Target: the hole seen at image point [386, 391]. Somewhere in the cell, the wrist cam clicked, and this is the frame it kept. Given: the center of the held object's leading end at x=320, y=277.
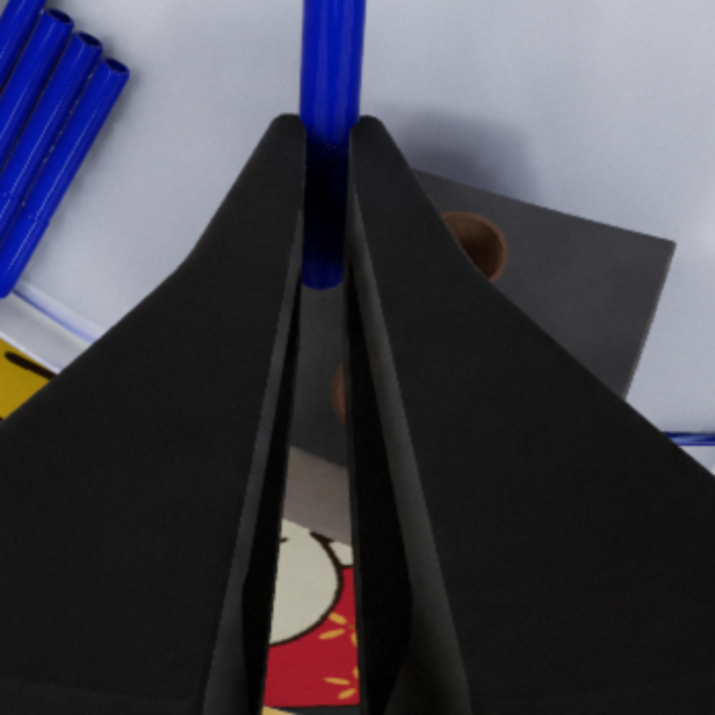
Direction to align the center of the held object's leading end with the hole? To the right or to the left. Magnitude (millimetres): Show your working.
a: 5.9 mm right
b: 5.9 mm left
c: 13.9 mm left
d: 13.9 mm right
Leading end at x=320, y=277, hole at x=386, y=391
Gap along the axis ≈ 19.0 mm
Pushed straight in, it lands at x=332, y=345
Its miss has a component of 47.5 px to the left
Scale that way ≈ 8.04 px/mm
Offset = 47.5 / 8.04 = 5.9 mm
Answer: a
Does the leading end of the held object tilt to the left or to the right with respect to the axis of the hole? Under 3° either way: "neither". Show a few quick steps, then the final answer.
Leading end at x=320, y=277
30 mm back along its center line: x=331, y=60
If it were straight, that would be at x=294, y=123
The difference has a component of 44.0 px to the right
At about 10.5 px/mm, that's 44.0 / 10.5 = 4.2 mm
Its tail end leans asin(4.2 / 30) = 8° that way, so its leading end points to the left
Answer: Left
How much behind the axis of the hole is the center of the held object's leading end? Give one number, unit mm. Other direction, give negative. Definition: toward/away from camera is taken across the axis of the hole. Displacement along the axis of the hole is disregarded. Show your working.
Leading end at x=320, y=277, hole at x=386, y=391
Gap along the axis ≈ 19.0 mm
Pushed straight in, it lands at x=332, y=345
Its miss has a component of 52.1 px away from the viewer
Scale that way ≈ 6.84 px/mm
Offset = 52.1 / 6.84 = 7.6 mm
Answer: 7.6
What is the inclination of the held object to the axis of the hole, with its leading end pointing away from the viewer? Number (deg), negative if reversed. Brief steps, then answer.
Leading end at x=320, y=277
30 mm back along its center line: x=331, y=60
If it were straight, that would be at x=294, y=123
The difference has a component of 68.8 px away from the viewer
At about 7.9 px/mm, that's 68.8 / 7.9 = 8.7 mm
Its tail end leans asin(8.7 / 30) = 17° that way, so its leading end points toward the viewer
Answer: -17
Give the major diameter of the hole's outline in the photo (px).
99 px
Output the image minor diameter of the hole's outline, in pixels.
84 px
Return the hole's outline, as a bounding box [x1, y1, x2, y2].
[337, 349, 436, 434]
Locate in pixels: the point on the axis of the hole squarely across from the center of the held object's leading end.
x=381, y=328
